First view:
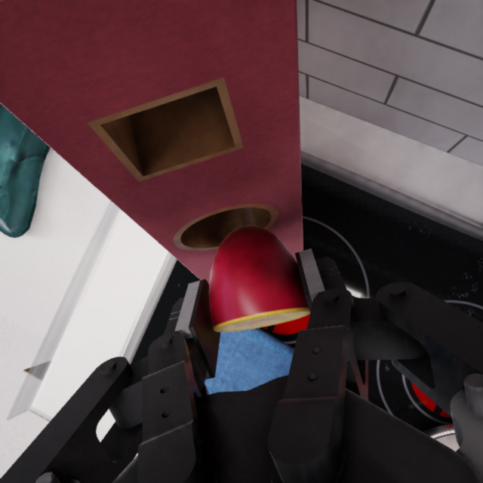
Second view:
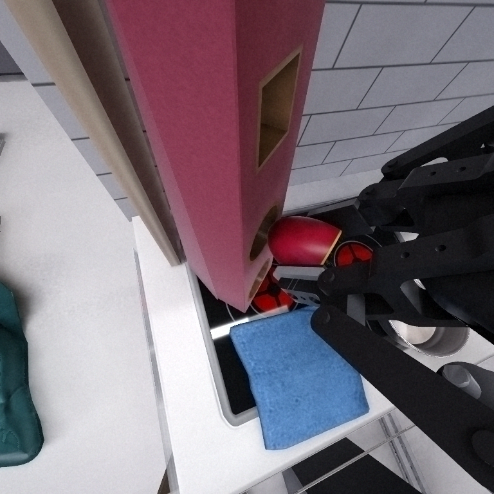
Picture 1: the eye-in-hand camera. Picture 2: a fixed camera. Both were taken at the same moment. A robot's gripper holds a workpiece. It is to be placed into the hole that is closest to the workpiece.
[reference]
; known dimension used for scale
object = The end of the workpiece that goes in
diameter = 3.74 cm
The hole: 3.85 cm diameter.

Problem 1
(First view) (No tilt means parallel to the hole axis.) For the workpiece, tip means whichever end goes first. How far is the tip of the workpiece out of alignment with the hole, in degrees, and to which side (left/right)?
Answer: 5 degrees, right
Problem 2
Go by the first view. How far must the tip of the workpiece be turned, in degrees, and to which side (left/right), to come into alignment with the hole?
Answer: 5 degrees, left
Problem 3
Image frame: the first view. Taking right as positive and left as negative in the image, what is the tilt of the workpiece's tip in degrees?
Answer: 5°
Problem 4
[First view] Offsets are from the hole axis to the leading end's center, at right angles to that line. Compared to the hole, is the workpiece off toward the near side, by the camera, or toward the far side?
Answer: Toward the far side, 1.8 mm.
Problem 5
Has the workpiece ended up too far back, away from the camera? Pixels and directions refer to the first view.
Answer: Yes
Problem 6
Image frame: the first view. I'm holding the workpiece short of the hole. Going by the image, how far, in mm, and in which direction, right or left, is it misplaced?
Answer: 7.3 mm, right
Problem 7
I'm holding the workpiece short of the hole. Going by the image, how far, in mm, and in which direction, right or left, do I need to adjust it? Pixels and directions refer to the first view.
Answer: 7.3 mm, left
